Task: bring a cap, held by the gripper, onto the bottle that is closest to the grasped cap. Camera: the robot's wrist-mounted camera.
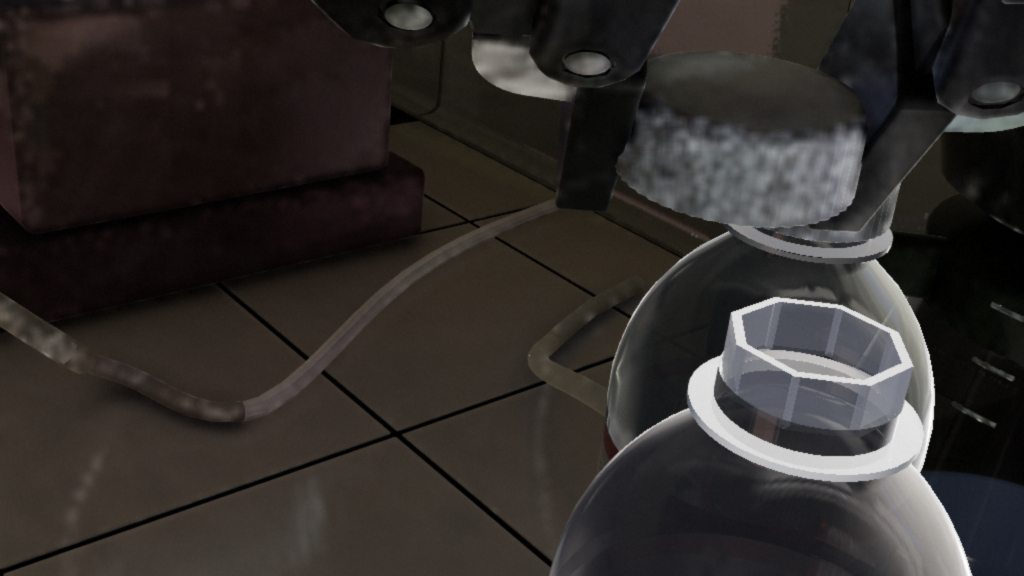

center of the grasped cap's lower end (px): [731, 174]
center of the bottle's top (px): [819, 337]
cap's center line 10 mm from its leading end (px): [746, 98]
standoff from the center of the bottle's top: 22 mm
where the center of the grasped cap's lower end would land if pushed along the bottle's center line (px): [703, 330]
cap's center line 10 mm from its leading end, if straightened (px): [746, 97]
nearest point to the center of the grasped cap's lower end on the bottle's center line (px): [855, 183]
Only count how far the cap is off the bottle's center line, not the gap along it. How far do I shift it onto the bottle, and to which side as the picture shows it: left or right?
15 mm to the right
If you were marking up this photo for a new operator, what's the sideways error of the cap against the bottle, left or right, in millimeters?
Left, 15 mm
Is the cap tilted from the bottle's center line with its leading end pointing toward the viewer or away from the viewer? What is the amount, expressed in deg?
3° away
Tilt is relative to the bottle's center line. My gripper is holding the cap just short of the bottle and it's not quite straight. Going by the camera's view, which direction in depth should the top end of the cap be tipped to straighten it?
Away from the camera
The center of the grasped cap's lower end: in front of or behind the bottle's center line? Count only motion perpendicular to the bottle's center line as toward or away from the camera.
in front
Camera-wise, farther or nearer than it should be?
Nearer
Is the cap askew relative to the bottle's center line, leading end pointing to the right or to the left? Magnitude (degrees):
0°
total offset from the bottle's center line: 16 mm
